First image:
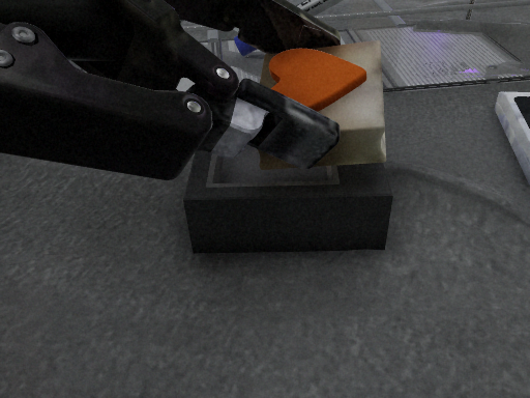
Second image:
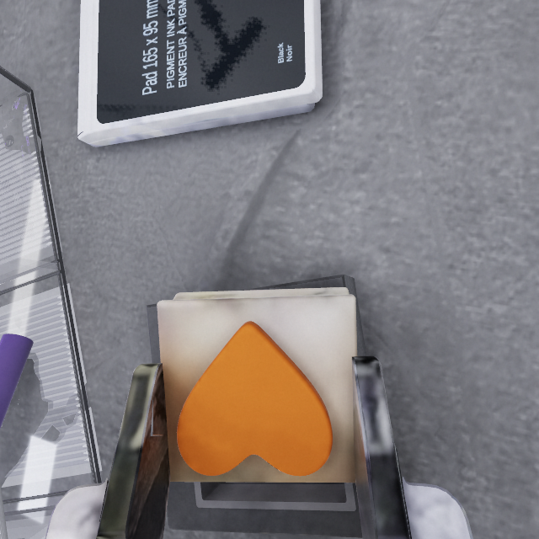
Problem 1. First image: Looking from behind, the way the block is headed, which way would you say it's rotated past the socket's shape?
Clockwise.
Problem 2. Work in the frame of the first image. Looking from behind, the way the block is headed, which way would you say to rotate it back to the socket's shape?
Counterclockwise.
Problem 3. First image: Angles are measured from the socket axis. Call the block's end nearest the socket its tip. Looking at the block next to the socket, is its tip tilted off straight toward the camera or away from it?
Its tip is tilted off away from the camera.
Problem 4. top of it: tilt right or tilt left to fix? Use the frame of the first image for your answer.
right
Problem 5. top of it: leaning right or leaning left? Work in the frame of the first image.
left
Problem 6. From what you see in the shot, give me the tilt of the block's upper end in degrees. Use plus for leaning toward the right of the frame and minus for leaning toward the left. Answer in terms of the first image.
-10°
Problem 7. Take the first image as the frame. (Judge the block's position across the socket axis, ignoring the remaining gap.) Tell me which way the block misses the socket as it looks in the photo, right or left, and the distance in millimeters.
Right, 22.0 millimeters
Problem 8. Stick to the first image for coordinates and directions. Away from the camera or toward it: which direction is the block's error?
Toward the camera.
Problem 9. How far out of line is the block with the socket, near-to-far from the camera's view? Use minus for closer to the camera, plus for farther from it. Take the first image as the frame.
-10.5 mm
